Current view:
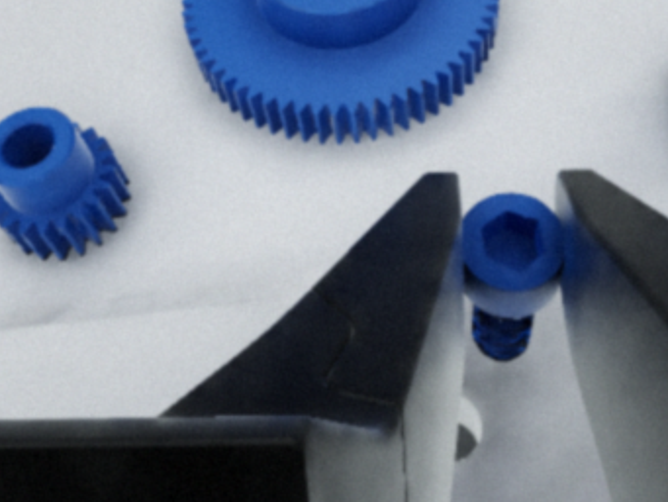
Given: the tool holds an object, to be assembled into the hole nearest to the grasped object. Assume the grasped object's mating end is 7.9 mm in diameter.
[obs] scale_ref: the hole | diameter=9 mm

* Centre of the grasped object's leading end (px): (501,332)
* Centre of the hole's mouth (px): (448,426)
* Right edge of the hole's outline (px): (482,429)
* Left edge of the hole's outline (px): (415,423)
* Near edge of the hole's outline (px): (446,461)
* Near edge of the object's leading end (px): (500,361)
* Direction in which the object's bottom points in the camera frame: [0.05, 0.60, 0.80]
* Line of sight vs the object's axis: 21.5°
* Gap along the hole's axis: 0.008 m
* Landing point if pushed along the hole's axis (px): (498,353)
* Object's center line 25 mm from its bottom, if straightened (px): (509,252)
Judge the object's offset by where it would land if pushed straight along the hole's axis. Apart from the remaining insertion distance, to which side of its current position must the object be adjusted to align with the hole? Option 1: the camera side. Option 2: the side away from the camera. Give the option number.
1
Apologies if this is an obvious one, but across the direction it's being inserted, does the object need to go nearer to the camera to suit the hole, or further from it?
nearer
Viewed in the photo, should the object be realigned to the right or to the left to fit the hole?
Left
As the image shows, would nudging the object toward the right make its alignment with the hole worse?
Yes
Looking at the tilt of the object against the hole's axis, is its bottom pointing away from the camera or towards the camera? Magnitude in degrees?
Towards, 0.6°
